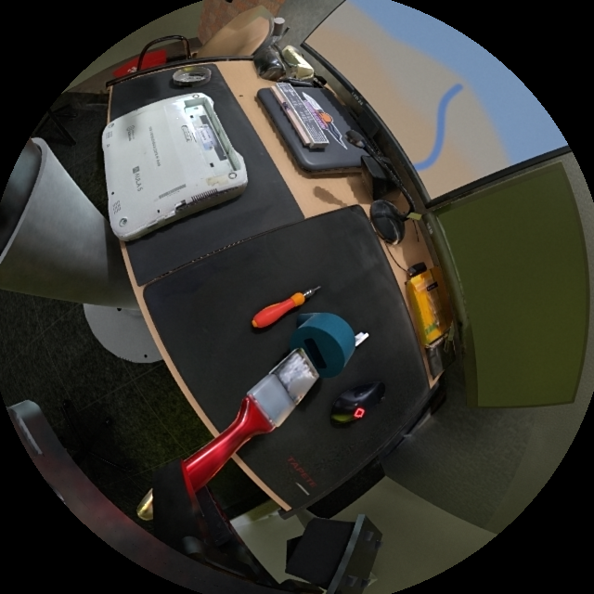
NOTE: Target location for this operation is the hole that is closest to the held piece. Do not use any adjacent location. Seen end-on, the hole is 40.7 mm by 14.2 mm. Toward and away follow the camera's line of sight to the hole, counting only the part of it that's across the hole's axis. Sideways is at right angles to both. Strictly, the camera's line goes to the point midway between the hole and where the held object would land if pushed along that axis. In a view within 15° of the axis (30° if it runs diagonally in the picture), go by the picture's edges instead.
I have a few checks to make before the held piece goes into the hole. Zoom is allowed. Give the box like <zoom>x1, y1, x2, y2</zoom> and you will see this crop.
<zoom>170, 280, 380, 490</zoom>
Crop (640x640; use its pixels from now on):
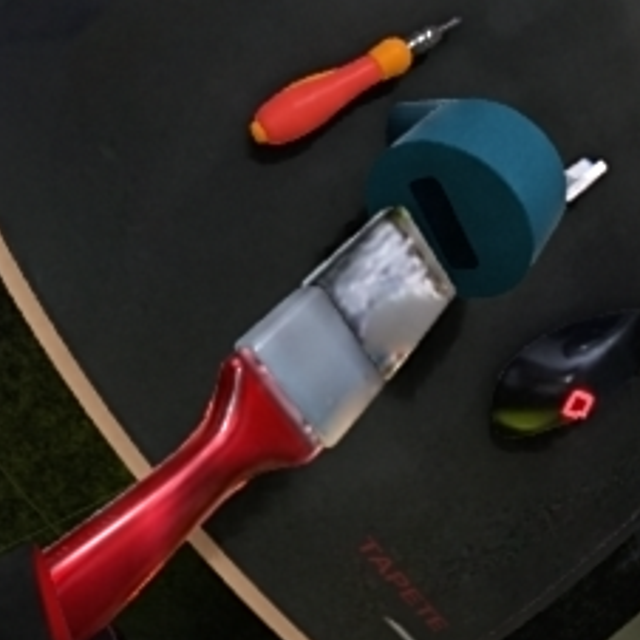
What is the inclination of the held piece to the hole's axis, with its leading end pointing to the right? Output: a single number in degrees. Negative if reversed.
0.0
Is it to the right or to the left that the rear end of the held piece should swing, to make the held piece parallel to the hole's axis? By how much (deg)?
0.0°
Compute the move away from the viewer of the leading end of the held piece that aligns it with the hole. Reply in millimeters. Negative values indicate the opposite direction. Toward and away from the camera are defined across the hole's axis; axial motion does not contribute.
+10
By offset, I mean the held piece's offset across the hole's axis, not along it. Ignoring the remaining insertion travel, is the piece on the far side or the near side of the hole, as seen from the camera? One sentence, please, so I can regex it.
It is on the near side.
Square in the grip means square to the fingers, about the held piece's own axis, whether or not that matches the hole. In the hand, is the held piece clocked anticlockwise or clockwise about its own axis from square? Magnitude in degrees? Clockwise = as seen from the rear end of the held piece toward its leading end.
5.5° anticlockwise
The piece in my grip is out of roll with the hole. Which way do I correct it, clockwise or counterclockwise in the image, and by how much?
Clockwise, by 5.7°.
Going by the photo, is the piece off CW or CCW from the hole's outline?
It's off 5.7° CCW.
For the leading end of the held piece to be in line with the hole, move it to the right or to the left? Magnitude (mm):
0 mm
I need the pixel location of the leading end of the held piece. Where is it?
(422, 250)
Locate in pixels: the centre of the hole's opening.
(444, 225)
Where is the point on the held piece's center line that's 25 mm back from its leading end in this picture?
(382, 294)
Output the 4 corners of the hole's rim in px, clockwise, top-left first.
(406, 181), (436, 174), (482, 267), (452, 271)
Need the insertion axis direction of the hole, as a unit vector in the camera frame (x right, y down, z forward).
[0.53, -0.34, 0.77]
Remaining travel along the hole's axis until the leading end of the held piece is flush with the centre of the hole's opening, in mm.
25 mm
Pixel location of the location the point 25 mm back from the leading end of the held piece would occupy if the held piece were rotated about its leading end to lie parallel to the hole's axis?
(381, 295)
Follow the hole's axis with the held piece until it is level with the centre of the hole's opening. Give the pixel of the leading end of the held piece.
(457, 210)
